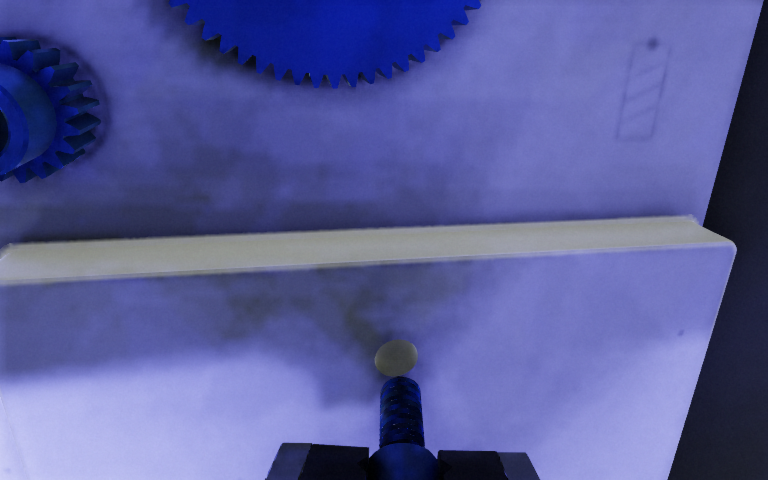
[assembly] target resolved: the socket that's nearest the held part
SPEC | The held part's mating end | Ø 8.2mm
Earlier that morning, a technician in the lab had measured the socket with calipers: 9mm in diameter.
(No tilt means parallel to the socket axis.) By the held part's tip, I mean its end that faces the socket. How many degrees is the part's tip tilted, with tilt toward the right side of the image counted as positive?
11°
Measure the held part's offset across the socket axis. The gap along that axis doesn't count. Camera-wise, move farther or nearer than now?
Nearer
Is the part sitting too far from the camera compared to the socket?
Yes
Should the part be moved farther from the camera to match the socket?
No
